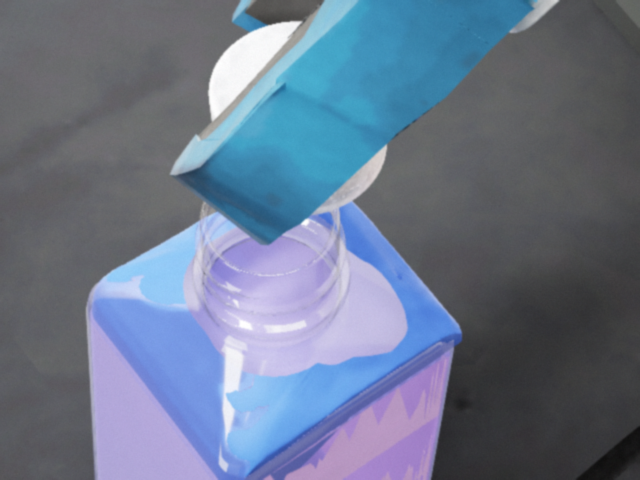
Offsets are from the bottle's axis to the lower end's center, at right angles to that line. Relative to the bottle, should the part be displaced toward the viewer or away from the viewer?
Toward the viewer

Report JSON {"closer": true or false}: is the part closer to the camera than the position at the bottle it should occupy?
{"closer": false}

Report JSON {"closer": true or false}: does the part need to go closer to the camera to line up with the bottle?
{"closer": true}

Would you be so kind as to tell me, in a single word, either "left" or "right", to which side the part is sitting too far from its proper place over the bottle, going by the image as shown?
right

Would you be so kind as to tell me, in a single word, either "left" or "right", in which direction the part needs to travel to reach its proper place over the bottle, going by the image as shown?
left

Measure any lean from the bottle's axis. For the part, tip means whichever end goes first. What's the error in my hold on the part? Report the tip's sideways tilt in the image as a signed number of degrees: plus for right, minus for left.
7°

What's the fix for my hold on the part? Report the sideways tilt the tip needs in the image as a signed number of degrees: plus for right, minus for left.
-7°

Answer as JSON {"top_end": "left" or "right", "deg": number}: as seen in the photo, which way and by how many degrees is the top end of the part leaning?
{"top_end": "left", "deg": 7}
